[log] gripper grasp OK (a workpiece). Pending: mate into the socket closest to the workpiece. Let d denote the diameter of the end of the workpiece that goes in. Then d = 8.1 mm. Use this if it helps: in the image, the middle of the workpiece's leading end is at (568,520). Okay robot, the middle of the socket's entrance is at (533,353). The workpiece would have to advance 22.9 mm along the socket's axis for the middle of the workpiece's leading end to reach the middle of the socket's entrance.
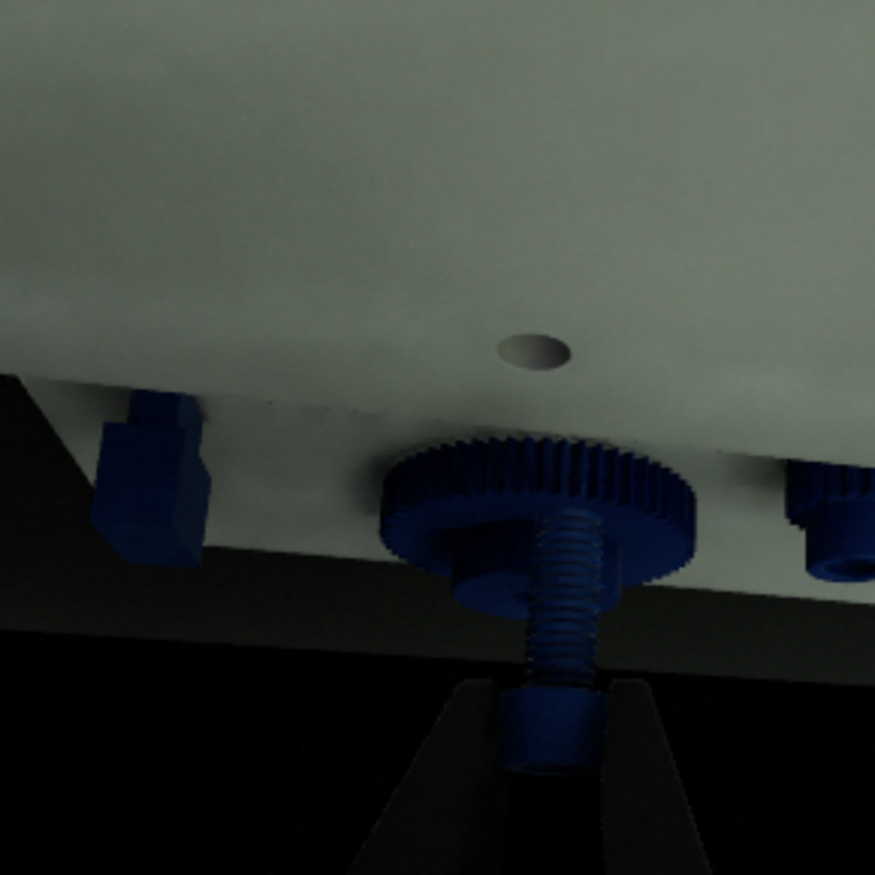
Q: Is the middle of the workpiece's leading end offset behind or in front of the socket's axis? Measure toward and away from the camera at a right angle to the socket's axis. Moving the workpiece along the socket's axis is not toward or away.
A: in front
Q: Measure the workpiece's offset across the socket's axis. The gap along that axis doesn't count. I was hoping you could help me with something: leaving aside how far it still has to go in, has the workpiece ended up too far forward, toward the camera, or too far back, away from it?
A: forward
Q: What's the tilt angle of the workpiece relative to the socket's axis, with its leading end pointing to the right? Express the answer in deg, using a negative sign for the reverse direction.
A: 1
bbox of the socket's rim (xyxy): [496, 335, 570, 371]
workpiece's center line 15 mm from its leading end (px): (561,649)
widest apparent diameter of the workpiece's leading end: 72 px
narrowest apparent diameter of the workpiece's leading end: 23 px
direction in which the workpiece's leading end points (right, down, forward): [0.05, -0.97, 0.23]
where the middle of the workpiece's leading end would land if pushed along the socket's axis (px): (576,337)
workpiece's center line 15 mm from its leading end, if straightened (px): (563,648)
